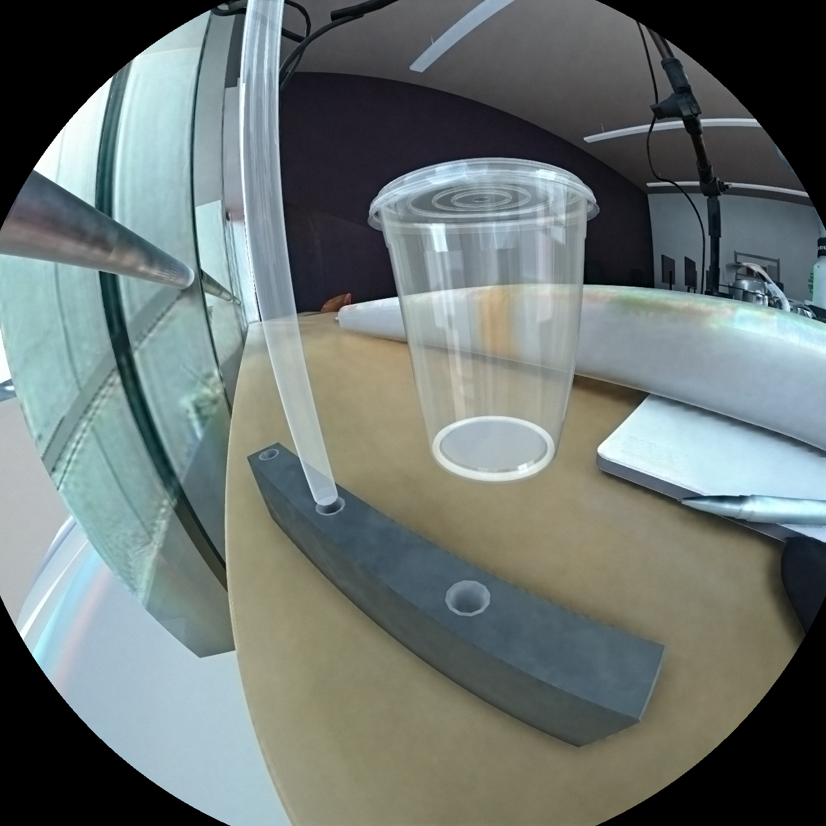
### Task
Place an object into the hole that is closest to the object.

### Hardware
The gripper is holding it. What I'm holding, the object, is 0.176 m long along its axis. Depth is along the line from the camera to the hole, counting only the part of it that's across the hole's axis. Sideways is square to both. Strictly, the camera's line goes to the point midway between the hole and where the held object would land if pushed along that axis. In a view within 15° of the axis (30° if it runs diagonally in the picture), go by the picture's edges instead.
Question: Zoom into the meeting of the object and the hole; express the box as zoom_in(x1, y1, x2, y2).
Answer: zoom_in(220, 390, 440, 610)
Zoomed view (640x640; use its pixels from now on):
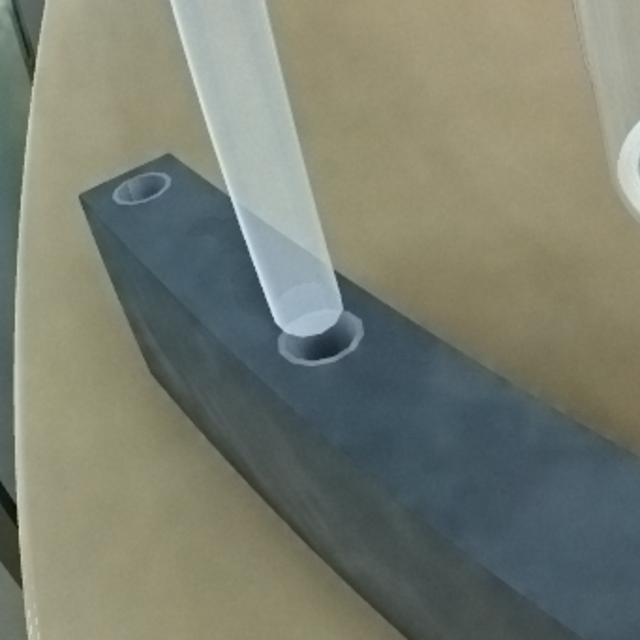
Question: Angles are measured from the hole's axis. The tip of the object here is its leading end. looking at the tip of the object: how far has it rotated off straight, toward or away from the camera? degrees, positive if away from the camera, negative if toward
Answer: +13°
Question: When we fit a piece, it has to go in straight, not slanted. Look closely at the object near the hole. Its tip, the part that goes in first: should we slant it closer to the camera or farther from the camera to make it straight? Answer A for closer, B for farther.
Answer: A
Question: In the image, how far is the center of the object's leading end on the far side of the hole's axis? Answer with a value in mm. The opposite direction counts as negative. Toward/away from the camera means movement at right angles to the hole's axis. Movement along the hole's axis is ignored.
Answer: -3.5
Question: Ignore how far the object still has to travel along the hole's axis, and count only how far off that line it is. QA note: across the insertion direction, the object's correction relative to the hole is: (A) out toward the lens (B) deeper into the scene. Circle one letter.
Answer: B
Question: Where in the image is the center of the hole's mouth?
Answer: (320, 336)
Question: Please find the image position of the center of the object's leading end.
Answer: (308, 308)
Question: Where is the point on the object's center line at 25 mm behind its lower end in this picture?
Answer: (234, 60)
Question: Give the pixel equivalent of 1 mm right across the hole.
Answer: 11.0
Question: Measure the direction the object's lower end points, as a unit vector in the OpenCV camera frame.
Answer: [0.02, 0.82, 0.58]
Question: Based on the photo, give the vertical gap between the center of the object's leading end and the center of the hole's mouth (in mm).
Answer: 5.8 mm
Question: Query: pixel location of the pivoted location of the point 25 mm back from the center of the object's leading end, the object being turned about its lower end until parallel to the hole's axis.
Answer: (230, 26)
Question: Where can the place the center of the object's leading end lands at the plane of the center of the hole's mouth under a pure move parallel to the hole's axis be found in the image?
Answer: (324, 360)
